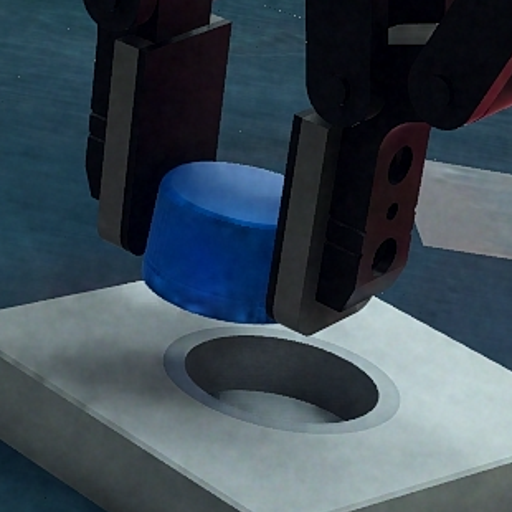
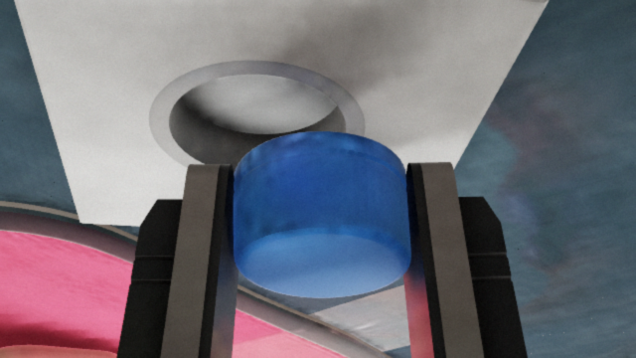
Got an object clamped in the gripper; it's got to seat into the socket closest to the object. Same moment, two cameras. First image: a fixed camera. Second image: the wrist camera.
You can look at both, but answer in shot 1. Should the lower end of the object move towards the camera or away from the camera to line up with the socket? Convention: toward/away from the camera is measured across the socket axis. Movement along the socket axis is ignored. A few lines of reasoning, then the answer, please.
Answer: Shot 1: leading end at x=229, y=289, socket at x=281, y=378
Shot 2: leading end at x=320, y=177, socket at x=258, y=130
Let g be the gap along the axis, d the offset away from shot 1's camera, and s the offset to the right in shot 1
s ≈ -11.4 mm
In shot 1 it looks 12.6 mm out along the axis: 0.91 g + 0.41 d + 0.01 s = 12.6
In shot 2 it looks 11.0 mm across the axis (right is positive): 0.62 d - 0.78 s = 11.0
Solving: g = 12.4 mm, d = 3.4 mm
=> Towards
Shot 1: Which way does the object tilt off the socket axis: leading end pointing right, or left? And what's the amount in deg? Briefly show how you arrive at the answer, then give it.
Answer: Leading end at x=229, y=289
10 mm back along its center line: x=240, y=233
If it were straight, that would be at x=239, y=233
The difference has a component of 0.5 px right
At about 6.1 px/mm, that's 0.5 / 6.1 = 0.1 mm
Its tail end leans asin(0.1 / 10) = 1° that way, so its leading end points left
=> Left, 1°
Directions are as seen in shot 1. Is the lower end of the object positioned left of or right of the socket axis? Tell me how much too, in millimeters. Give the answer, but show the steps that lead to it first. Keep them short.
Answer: Leading end at x=229, y=289, socket at x=281, y=378
Gap along the axis ≈ 12.4 mm
Pushed straight in, it lands at x=216, y=356
Its miss has a component of 68.3 px left
Scale that way ≈ 6.01 px/mm
Offset = 68.3 / 6.01 = 11.4 mm
=> Left, 11.4 mm
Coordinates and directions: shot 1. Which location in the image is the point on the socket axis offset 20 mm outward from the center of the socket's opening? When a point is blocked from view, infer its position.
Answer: x=303, y=268
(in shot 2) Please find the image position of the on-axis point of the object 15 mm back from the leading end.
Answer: x=321, y=256
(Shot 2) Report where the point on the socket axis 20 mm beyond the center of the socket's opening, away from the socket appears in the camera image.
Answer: x=254, y=225
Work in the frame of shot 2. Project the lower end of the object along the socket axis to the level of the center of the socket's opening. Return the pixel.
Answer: x=319, y=119
